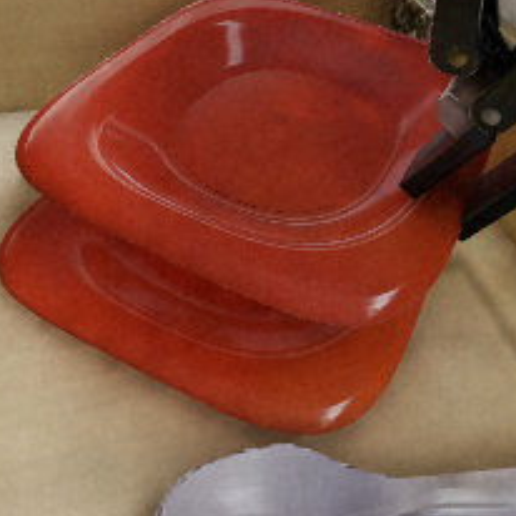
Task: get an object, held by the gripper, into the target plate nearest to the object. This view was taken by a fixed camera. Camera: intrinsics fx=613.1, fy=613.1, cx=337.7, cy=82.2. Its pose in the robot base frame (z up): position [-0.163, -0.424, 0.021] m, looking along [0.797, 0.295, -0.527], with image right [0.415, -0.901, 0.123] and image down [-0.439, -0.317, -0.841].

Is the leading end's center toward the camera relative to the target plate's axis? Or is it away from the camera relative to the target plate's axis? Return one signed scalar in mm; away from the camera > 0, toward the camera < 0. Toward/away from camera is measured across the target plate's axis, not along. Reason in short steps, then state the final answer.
Leading end at [283, 133], target plate at [252, 204]
Gap along the axis ≈ 39.2 mm
Pushed straight in, it lands at [276, 207]
Its miss has a component of 1.6 px toward the camera
Scale that way ≈ 1.68 px/mm
Offset = 1.6 / 1.68 = 1.0 mm
Final answer: -1.0
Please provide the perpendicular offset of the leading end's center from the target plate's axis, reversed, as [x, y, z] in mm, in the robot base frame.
[-3.8, 9.5, 0.0]
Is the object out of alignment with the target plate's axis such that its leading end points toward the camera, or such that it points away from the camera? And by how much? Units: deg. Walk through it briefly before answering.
Leading end at [283, 133]
10 mm back along its center line: [284, 113]
If it were straight, that would be at [285, 112]
The difference has a component of 1.1 px toward the camera
At about 1.52 px/mm, that's 1.1 / 1.52 = 0.7 mm
Its back end leans asin(0.7 / 10) = 4° that way, so its leading end points away from the camera
Final answer: Away, 4°
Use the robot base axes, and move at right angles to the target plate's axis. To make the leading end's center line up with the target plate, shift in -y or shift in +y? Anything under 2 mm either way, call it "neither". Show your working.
Move right ≈ -10.2 mm, along [0.46, -0.89, 0.00]
Move away from the camera ≈ 0.9 mm, along [0.89, 0.46, 0.00]
y: -10.2 × -0.89 + 0.9 × 0.46 = 9.5 mm
Final answer: +y
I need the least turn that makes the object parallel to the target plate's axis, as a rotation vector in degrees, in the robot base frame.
[0, 4, 0]
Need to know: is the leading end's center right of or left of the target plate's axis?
Right
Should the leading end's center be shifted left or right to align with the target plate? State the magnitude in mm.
Left, 10.2 mm
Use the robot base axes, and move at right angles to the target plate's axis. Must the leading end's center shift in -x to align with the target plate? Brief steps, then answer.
Move right ≈ -10.2 mm, along [0.46, -0.89, 0.00]
Move away from the camera ≈ 0.9 mm, along [0.89, 0.46, 0.00]
x: -10.2 × 0.46 + 0.9 × 0.89 = -3.9 mm
Final answer: Yes
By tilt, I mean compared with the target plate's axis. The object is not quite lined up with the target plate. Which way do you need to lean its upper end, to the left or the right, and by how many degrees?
To the right, 2°
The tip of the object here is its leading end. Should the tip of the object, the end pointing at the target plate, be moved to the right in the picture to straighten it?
No
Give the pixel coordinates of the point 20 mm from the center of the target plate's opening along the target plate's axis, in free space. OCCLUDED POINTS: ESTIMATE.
[254, 168]
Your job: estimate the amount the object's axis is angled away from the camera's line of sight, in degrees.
49°
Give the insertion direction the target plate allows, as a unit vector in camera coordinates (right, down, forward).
[-0.12, 0.84, 0.53]
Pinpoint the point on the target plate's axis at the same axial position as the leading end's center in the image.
[257, 130]
